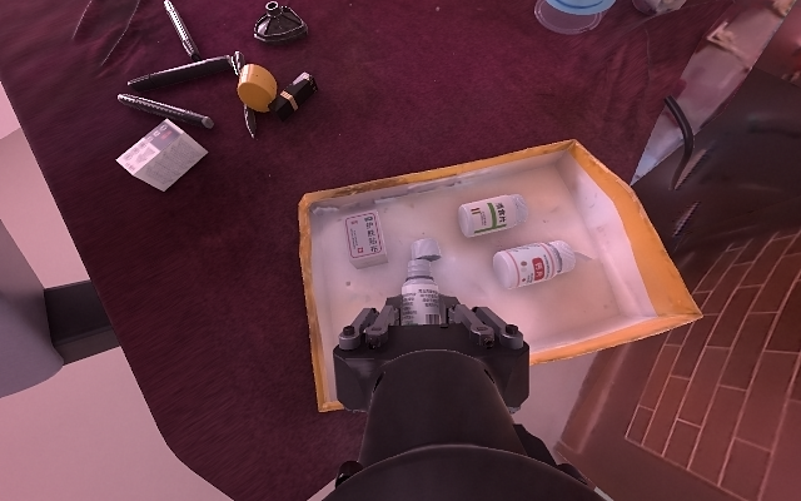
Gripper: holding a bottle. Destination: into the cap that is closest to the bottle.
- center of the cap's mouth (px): (426, 259)
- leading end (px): (419, 262)
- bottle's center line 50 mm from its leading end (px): (421, 316)
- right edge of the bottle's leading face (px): (430, 262)
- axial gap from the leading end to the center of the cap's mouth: 3.1 mm
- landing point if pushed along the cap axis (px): (418, 259)
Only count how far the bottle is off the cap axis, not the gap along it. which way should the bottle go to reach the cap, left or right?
right
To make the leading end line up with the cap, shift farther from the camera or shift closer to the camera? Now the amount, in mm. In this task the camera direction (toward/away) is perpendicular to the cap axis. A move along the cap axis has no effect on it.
Unclear from this view: somewhere between 11.0 mm closer and 10.0 mm farther. I'd look again from closer, or from another side.
